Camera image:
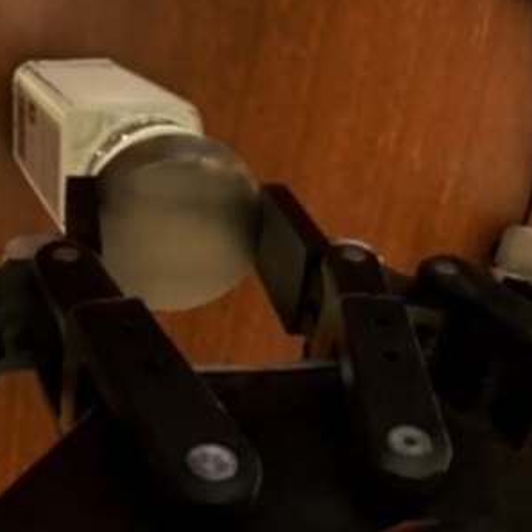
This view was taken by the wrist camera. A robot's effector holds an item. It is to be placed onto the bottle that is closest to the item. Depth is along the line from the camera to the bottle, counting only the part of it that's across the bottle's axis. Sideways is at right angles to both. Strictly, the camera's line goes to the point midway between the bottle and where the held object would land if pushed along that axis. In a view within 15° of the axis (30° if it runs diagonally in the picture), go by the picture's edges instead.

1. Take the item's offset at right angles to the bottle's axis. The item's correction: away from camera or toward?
Away from the camera.

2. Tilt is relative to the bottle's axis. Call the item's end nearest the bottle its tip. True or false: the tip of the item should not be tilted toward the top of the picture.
True

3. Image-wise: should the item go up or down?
Up

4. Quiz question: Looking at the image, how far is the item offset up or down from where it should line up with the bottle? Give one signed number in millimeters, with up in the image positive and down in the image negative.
-1.5 mm

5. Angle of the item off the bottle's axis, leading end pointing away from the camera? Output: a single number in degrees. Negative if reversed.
+5.7
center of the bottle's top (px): (166, 203)
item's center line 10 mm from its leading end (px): (176, 234)
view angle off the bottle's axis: 31.0 degrees
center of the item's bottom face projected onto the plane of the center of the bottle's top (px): (160, 205)
